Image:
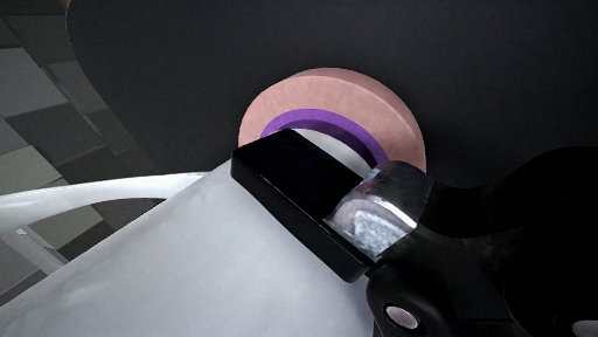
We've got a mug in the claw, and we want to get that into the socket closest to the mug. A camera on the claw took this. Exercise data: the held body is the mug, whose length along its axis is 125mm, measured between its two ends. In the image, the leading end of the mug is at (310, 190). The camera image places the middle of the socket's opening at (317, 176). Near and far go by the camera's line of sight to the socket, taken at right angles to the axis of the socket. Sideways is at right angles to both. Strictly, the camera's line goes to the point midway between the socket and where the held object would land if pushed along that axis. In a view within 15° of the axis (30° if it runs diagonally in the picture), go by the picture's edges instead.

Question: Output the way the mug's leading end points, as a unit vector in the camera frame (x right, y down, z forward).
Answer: [0.42, -0.53, 0.73]

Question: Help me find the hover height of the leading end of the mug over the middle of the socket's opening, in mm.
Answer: 22 mm

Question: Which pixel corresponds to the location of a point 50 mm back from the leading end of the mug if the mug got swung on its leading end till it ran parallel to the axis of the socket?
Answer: (256, 279)

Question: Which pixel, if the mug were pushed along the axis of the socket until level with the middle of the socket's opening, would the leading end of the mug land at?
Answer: (323, 167)

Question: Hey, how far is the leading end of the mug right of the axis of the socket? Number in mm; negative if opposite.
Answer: +1

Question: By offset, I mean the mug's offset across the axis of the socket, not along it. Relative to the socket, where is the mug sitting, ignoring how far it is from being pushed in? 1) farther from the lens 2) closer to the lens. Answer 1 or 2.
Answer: 2

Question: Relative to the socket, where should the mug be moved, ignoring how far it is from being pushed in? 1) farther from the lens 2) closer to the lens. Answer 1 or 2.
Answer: 1
